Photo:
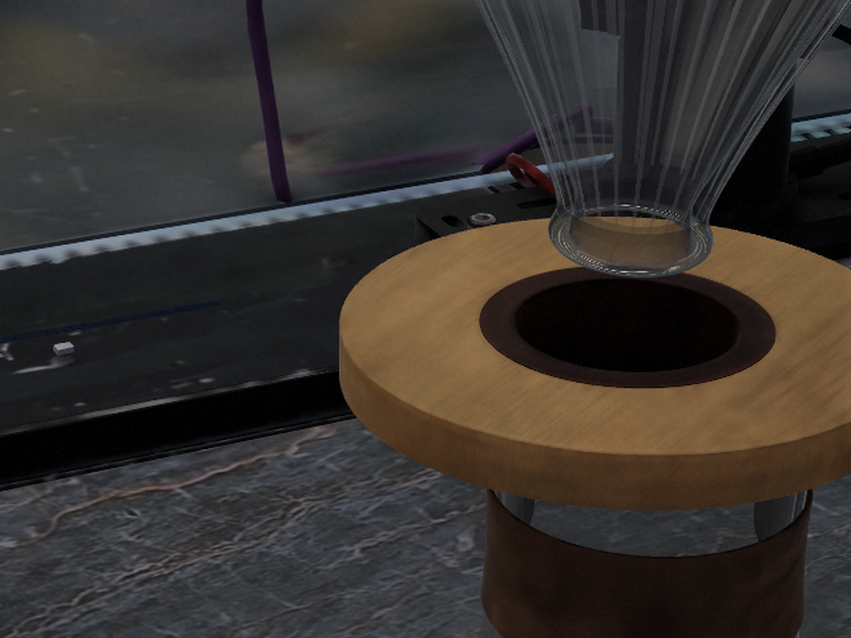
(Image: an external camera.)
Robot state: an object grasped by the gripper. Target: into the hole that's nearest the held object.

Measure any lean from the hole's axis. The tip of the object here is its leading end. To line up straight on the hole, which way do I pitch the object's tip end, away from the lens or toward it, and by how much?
Toward the lens, 5°

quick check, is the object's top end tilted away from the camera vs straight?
no

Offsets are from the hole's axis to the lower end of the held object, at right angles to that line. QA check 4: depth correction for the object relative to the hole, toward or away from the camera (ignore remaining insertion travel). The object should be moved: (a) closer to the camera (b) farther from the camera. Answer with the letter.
b

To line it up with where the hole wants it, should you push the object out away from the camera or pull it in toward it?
Push out

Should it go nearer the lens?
No

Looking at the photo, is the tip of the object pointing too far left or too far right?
It's pointing too far left.

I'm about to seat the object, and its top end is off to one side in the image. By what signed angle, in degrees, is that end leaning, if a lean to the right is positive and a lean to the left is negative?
3°

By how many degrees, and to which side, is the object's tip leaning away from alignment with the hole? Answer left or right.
3 degrees, left
